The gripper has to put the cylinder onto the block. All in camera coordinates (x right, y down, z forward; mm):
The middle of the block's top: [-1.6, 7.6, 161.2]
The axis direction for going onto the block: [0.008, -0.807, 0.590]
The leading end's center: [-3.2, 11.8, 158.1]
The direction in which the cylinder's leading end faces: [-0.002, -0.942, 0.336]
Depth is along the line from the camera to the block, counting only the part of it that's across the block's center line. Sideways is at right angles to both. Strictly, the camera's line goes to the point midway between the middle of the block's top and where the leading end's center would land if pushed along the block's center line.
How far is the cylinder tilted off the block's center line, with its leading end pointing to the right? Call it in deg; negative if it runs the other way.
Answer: -1

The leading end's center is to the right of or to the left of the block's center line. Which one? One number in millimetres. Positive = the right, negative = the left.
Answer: -1.6

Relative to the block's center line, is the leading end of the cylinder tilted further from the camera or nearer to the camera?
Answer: nearer
